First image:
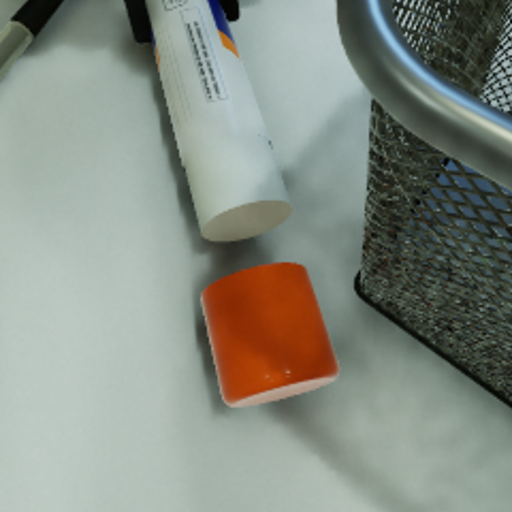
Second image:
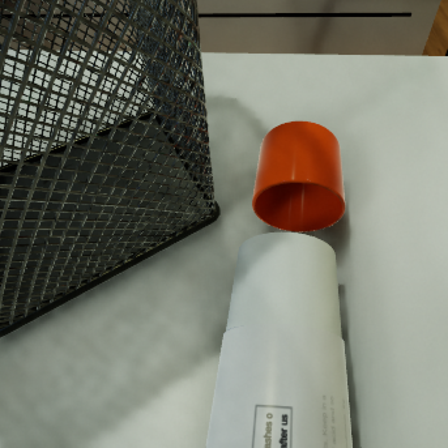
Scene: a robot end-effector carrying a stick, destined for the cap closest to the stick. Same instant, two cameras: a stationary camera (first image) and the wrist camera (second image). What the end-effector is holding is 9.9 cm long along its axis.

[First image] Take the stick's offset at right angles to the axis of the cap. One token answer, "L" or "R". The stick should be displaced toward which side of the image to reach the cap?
L
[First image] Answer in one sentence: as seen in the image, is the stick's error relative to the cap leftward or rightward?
Its error is rightward.
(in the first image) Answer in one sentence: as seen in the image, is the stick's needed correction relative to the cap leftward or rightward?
Its needed correction is leftward.
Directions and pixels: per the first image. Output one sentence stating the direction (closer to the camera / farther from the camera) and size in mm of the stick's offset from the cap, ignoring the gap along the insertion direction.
The stick is 1.6 mm closer to the camera.
